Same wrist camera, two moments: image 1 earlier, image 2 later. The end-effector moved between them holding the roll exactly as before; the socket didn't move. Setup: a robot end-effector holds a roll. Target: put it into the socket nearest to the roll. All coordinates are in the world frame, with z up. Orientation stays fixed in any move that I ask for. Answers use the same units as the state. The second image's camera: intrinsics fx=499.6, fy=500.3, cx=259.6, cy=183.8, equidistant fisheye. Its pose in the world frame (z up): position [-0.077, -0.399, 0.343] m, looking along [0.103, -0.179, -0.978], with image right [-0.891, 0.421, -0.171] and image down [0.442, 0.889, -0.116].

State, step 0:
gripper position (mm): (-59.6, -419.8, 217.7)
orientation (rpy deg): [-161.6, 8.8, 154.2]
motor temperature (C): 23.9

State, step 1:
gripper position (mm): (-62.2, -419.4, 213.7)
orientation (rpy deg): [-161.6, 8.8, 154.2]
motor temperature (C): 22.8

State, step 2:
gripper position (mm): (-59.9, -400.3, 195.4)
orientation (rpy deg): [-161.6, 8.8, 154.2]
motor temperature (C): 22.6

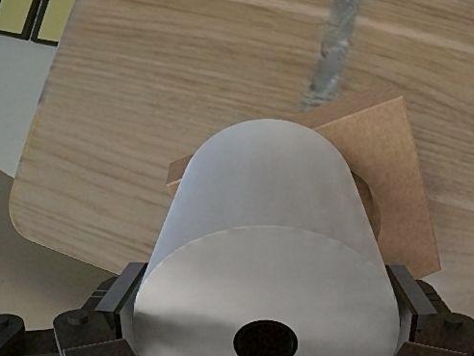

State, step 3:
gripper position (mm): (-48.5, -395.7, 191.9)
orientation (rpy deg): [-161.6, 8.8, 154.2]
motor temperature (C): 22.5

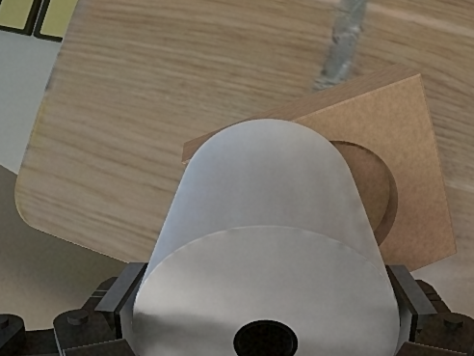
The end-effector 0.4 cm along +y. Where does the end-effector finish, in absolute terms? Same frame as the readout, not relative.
(-48.5, -391.7, 191.9)
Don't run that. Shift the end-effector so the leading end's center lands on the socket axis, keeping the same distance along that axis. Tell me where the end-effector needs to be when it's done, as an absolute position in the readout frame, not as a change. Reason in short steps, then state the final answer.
Now at (-48.5, -395.7, 191.9)
Move by (-19.5, 26.0, -17.9)
x: -48.5 - 19.5 = -68.0
y: -395.7 + 26.0 = -369.7
z: 191.9 - 17.9 = 174.0
Answer: (-68.0, -369.7, 174.0)
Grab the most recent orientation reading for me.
[-161.6, 8.8, 154.2]
